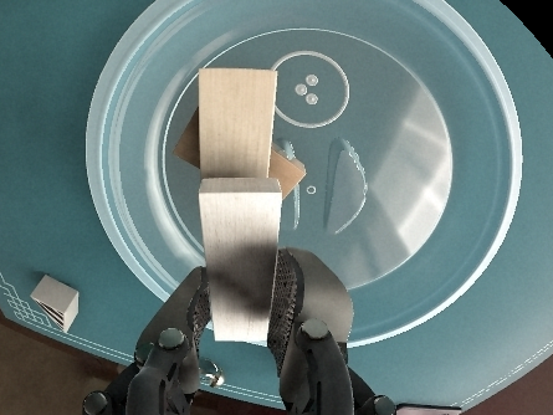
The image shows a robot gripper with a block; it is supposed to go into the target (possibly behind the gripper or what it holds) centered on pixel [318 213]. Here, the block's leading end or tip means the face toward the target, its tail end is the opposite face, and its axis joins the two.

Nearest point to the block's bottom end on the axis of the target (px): [320, 224]
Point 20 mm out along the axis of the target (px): [323, 238]
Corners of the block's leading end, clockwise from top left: [202, 178], [277, 177], [265, 321], [216, 321]
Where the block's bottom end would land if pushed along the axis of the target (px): [242, 252]
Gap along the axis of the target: 10 mm
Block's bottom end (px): [240, 264]
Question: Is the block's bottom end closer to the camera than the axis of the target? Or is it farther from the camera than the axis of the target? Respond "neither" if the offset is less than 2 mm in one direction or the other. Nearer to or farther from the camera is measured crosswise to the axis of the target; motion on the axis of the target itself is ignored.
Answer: Farther
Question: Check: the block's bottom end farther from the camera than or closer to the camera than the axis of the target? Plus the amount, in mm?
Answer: Farther, 25 mm
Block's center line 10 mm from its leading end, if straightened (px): [237, 278]
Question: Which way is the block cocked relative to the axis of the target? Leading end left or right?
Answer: Left
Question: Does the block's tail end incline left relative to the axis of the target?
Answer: No
